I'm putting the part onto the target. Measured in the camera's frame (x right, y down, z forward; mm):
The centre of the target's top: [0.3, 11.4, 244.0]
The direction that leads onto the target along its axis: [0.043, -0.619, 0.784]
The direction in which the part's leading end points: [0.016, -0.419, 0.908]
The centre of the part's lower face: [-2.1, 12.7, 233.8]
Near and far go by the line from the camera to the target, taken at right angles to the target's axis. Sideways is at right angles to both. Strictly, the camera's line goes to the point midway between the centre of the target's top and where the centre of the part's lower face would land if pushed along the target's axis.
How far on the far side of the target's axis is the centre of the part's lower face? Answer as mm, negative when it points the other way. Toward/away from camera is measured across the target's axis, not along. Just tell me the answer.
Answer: -5.2

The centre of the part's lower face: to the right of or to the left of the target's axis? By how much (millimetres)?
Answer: 2.4 mm left

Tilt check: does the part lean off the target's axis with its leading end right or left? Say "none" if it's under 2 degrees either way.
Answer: none

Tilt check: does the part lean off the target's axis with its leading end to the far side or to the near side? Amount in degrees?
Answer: 14 degrees to the far side
